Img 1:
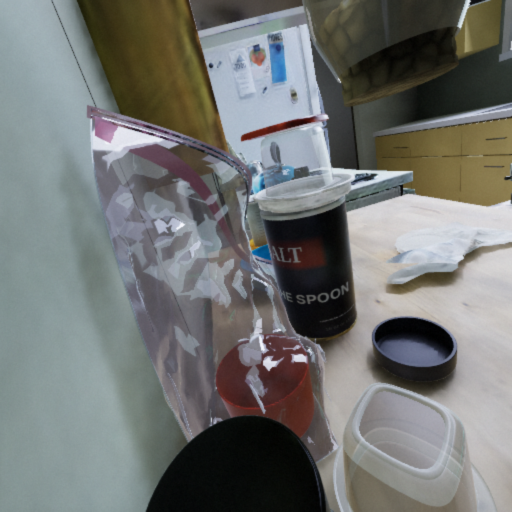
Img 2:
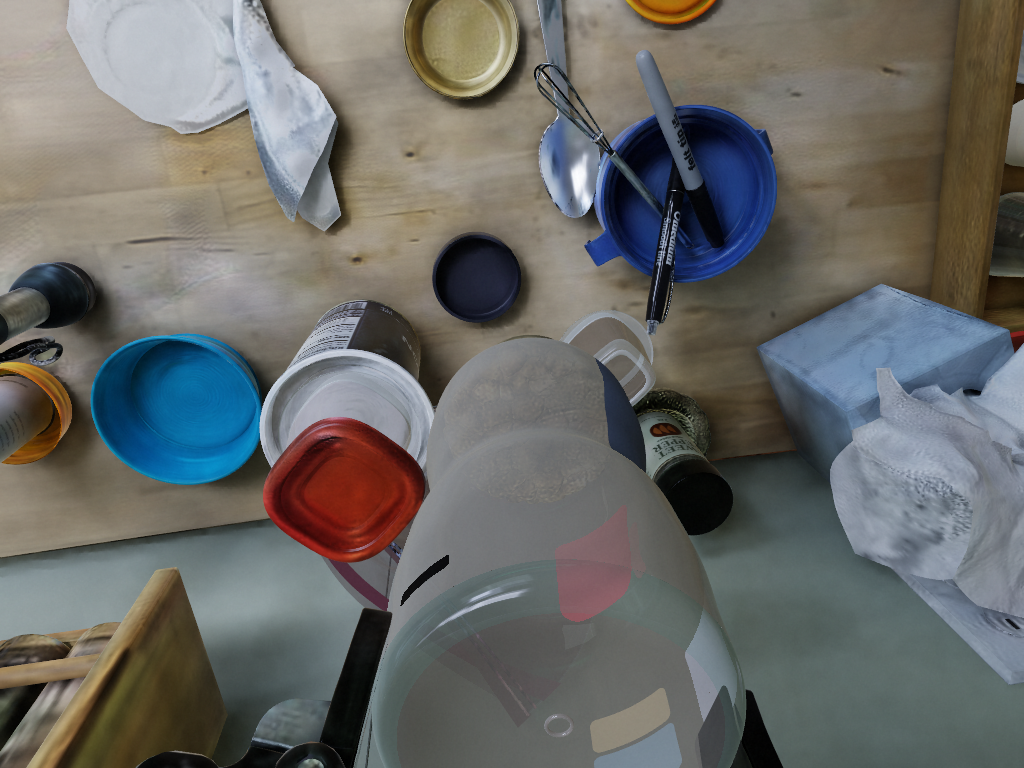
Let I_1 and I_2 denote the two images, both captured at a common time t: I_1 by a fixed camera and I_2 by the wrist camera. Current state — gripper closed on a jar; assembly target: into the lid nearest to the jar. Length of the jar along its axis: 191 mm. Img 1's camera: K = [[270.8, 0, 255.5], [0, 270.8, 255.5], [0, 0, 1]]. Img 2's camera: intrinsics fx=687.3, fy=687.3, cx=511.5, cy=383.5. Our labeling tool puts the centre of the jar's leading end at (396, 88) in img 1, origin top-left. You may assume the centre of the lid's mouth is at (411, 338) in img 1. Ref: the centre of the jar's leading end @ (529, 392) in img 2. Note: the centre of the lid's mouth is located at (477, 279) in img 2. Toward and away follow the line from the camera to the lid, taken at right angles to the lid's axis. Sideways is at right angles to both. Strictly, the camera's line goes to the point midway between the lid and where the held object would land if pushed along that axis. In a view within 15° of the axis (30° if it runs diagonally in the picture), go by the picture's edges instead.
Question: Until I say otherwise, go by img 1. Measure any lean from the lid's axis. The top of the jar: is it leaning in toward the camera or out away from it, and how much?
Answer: Out away from the camera, 4 degrees
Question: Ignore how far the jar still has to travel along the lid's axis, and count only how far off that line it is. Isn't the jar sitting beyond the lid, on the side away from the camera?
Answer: No
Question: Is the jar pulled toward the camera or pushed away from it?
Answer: pulled
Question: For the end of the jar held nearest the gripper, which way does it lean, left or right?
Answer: left
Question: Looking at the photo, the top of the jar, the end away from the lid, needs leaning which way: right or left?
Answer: right
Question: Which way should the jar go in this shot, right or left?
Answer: It should go right.
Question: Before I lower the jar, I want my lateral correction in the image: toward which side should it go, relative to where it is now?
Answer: The right.
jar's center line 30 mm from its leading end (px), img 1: (388, 26)
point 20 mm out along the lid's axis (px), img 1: (410, 320)
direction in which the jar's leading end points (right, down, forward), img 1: [0.27, 0.92, 0.28]
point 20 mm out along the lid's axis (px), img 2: (478, 285)
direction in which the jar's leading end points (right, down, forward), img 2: [-0.01, -0.38, 0.93]
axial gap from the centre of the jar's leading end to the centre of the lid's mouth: 194.8 mm
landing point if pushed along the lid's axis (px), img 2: (497, 294)
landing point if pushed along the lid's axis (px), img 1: (409, 353)
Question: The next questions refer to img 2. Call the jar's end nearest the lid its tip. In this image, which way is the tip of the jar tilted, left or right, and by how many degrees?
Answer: Right, 5 degrees
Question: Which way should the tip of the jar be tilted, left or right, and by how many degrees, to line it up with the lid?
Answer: Left, 5 degrees
